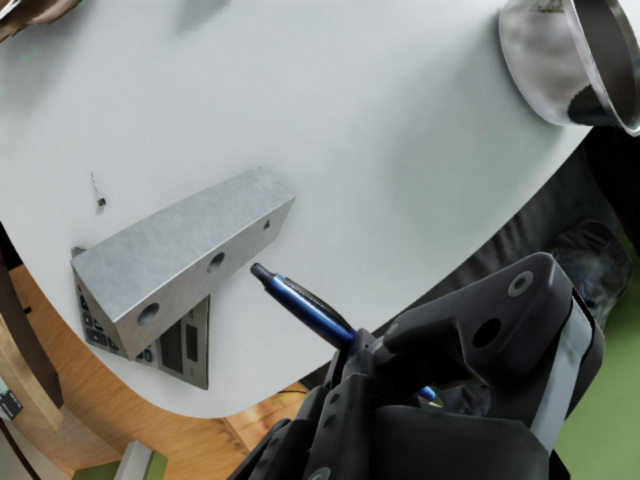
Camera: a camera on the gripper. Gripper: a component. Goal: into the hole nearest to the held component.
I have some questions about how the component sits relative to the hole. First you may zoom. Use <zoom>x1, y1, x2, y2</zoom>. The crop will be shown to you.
<zoom>160, 190, 320, 350</zoom>
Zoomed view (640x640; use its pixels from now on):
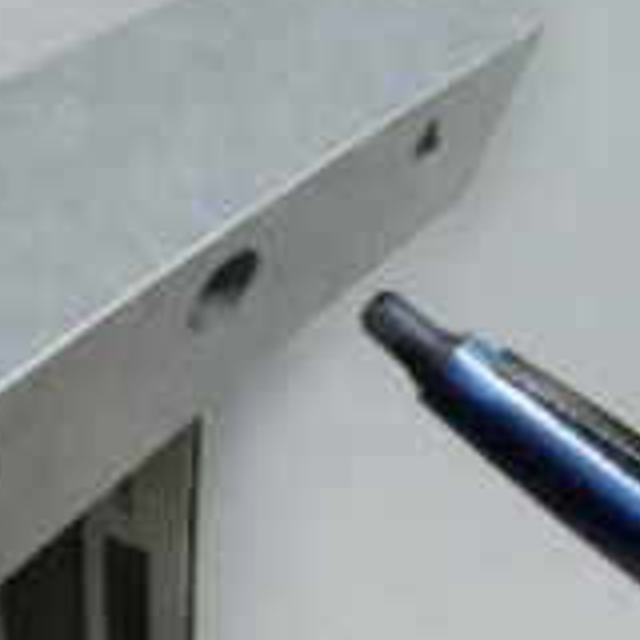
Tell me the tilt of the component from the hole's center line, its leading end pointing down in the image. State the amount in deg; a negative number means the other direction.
-1
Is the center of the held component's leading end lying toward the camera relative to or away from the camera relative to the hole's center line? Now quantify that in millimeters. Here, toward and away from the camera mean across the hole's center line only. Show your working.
Leading end at [368, 302], hole at [223, 290]
Gap along the axis ≈ 13.2 mm
Pushed straight in, it lands at [283, 233]
Its miss has a component of 10.1 px away from the camera
Scale that way ≈ 2.95 px/mm
Offset = 10.1 / 2.95 = 3.4 mm
=> 3.4 mm away
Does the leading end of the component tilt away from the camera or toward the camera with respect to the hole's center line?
Toward
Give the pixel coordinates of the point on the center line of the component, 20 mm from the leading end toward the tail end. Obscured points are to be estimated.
[502, 412]
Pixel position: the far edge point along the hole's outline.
[237, 300]
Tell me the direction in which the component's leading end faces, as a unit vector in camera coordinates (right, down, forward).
[-0.76, -0.64, -0.11]
